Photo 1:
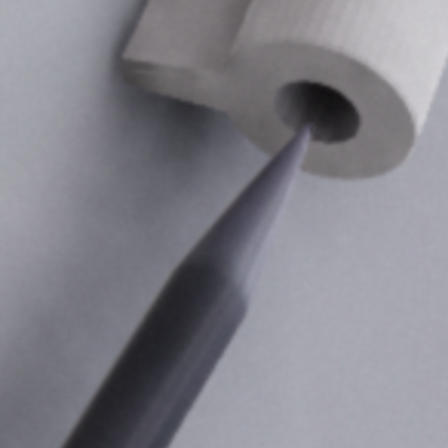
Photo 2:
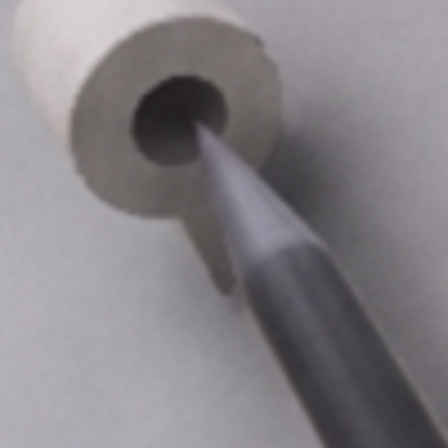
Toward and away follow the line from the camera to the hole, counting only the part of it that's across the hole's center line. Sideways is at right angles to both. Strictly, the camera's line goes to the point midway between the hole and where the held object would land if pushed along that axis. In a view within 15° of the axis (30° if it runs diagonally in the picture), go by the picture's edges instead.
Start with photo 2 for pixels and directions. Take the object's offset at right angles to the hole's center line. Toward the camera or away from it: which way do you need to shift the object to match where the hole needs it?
Toward
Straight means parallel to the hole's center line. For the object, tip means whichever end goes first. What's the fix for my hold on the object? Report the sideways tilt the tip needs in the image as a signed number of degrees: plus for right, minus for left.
-5.0°
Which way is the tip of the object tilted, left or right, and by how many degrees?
Right, 5.0 degrees
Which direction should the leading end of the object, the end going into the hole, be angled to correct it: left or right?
left
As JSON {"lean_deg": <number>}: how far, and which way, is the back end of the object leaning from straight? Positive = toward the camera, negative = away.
{"lean_deg": -5.1}
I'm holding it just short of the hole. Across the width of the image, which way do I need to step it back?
To the left.
